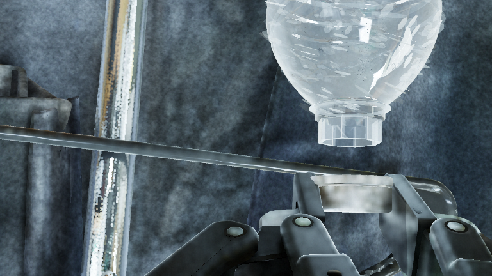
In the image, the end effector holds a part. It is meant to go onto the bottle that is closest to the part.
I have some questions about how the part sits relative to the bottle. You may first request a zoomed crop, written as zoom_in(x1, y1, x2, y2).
zoom_in(300, 100, 450, 250)
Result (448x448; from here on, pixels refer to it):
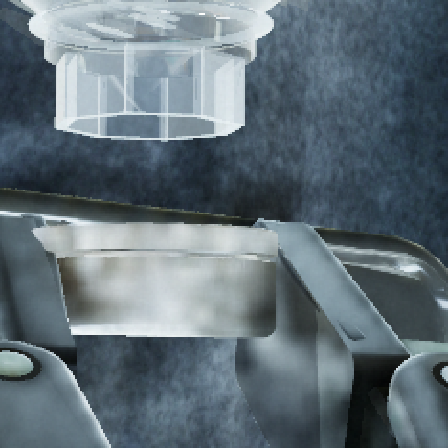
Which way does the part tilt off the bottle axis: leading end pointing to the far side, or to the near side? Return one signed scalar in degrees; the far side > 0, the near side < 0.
0
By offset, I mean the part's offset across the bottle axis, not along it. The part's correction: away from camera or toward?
Away from the camera.
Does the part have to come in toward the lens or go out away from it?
out
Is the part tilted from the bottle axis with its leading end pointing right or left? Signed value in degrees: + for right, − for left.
-1
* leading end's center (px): [150, 231]
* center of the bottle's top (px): [147, 127]
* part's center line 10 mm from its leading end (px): [151, 318]
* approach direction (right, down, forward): [0.04, -0.99, 0.15]
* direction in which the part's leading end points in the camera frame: [0.02, -0.99, 0.15]
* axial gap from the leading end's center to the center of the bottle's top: 13 mm
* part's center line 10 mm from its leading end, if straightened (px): [149, 318]
